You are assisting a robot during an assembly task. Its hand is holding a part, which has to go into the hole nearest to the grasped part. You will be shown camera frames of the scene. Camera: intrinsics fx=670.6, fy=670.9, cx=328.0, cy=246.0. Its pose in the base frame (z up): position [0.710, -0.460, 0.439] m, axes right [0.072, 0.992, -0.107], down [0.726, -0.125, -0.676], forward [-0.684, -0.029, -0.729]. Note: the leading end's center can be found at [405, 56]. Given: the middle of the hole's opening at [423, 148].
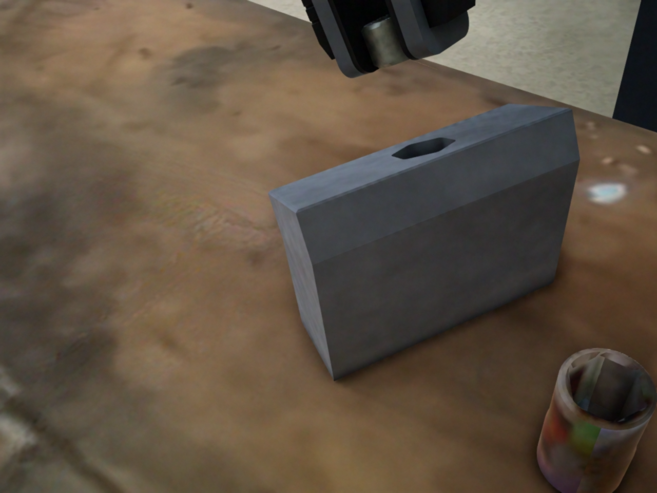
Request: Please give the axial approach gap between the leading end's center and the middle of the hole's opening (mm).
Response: 24
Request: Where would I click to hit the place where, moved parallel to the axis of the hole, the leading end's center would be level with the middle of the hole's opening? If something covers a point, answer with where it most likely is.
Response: [426, 146]
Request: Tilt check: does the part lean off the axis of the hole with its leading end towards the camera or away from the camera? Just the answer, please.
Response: away
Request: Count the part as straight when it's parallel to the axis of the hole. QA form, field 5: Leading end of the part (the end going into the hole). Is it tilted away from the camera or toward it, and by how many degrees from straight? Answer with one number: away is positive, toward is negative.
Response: 2°
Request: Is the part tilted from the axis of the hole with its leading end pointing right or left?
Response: right
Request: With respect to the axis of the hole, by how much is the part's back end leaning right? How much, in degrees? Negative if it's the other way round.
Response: -6
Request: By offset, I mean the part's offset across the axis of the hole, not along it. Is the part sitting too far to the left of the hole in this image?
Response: No
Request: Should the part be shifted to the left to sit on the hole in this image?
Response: Yes
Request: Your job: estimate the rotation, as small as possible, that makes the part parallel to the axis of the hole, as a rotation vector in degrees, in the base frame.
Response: [-6, -1, -3]
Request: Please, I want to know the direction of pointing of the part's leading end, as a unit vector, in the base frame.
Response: [0.42, 0.26, -0.87]
